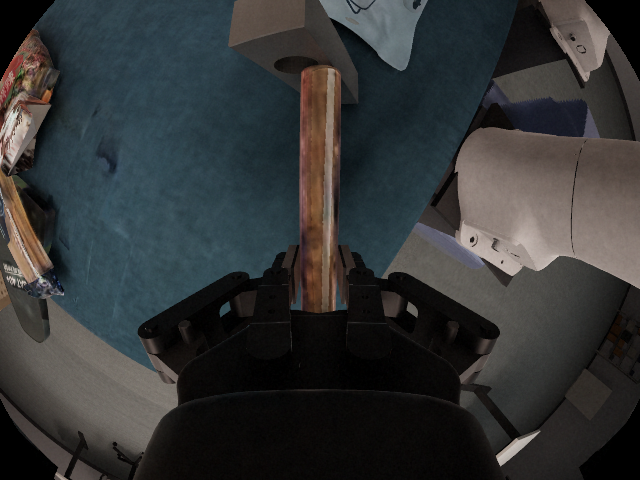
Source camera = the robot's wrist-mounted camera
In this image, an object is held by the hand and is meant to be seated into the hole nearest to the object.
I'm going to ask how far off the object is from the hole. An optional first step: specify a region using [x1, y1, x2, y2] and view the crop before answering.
[230, 20, 410, 200]
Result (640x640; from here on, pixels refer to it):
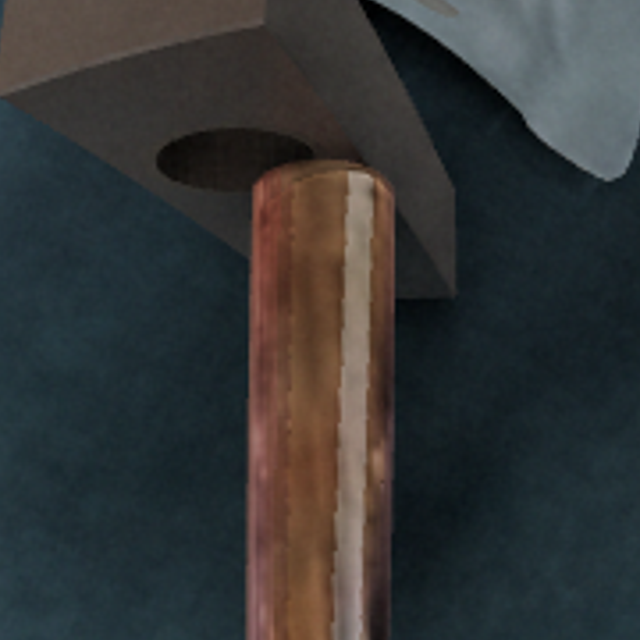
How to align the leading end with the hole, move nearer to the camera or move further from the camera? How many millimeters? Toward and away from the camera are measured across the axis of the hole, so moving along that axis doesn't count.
Nearer, 8 mm
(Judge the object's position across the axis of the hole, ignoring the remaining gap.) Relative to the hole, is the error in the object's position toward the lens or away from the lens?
Away from the lens
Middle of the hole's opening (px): (236, 162)
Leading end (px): (323, 182)
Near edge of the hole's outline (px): (232, 128)
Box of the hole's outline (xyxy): [155, 128, 316, 191]
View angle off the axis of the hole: 65°
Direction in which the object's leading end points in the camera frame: [0.01, -0.96, -0.27]
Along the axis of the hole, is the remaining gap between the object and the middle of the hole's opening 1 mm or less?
Yes
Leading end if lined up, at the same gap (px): (236, 163)
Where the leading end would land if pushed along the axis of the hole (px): (323, 180)
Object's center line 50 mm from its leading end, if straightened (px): (321, 458)
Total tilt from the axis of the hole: 0°
